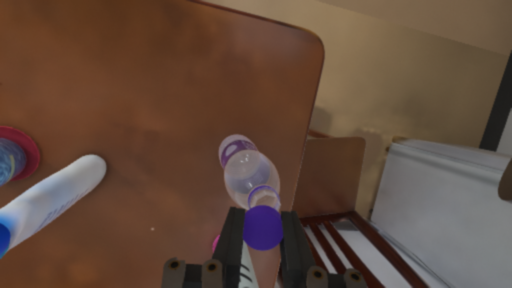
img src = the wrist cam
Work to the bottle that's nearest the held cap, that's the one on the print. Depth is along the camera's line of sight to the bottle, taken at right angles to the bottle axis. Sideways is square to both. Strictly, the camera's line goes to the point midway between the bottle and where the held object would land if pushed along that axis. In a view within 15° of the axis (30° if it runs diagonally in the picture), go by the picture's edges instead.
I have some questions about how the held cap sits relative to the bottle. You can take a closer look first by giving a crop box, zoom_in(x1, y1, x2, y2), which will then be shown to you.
zoom_in(200, 160, 300, 260)
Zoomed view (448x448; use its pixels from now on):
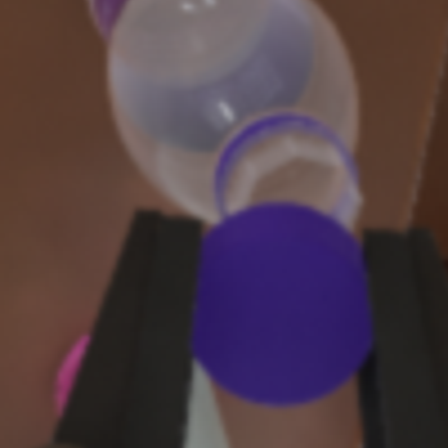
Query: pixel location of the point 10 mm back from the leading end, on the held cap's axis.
[279, 319]
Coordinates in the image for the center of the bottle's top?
[299, 211]
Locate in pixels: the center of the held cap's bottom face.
[279, 286]
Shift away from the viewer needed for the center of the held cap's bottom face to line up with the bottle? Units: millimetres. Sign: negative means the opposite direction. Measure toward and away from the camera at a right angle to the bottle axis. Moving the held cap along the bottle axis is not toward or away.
6.5
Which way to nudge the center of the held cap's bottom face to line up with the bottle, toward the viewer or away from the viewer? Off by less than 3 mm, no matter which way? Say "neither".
Away
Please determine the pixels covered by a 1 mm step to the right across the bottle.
4.8
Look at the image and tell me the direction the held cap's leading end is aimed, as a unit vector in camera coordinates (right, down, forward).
[0.02, -0.21, 0.98]
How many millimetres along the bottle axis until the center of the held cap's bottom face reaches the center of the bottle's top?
29.5 mm
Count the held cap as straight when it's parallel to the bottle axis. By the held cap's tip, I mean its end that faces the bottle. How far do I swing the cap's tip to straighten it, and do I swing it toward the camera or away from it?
6°, toward the camera
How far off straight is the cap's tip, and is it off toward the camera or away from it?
6°, away from the camera
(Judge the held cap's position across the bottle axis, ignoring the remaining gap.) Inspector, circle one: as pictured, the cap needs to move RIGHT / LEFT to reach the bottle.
Right
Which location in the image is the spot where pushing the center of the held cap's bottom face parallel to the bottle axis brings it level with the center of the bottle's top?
[244, 208]
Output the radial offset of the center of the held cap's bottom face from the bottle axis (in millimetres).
11.8 mm
